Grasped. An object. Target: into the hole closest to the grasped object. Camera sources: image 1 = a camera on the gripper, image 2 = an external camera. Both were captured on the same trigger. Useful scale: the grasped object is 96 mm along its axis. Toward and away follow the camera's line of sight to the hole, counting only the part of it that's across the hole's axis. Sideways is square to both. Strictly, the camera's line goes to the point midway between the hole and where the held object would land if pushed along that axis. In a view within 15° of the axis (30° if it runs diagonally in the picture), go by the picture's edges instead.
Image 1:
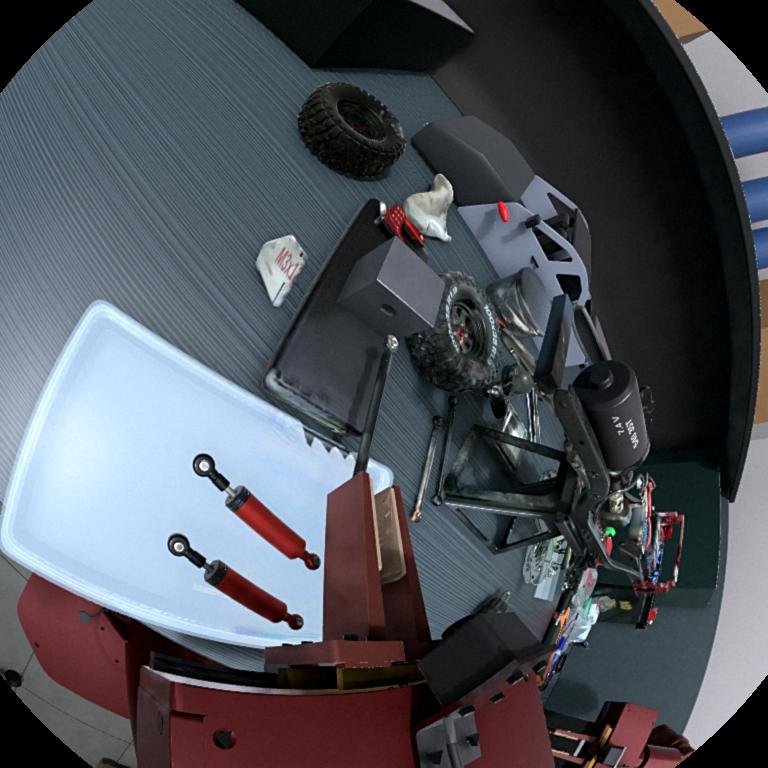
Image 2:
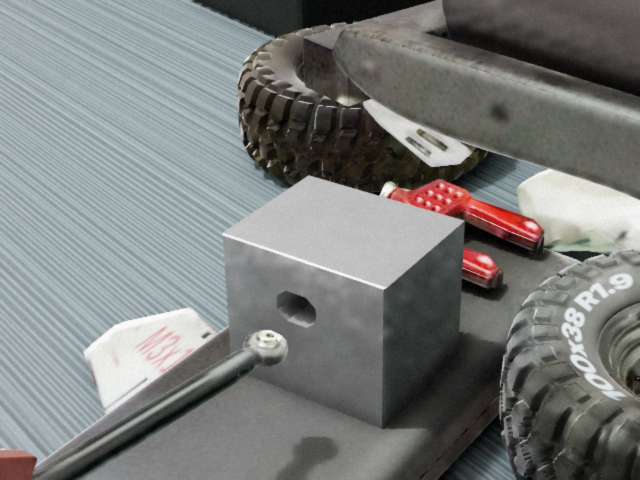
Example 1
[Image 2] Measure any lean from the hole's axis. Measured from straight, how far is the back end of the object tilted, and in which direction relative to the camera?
6°, toward the camera

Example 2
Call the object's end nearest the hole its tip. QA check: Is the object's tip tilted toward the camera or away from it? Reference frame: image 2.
The tip is tilted 6° away from the camera.

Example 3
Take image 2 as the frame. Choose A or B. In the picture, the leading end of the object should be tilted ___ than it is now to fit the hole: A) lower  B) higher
B

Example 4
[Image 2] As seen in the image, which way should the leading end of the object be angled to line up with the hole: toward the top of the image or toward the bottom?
top

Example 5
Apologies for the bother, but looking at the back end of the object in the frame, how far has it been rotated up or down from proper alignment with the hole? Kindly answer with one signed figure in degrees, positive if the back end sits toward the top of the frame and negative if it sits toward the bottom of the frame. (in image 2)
+5°

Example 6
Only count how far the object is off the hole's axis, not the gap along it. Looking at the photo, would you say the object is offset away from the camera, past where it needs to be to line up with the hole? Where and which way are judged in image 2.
No

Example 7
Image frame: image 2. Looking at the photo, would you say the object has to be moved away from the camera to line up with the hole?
Yes

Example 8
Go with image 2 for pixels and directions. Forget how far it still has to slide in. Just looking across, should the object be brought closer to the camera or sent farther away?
farther away
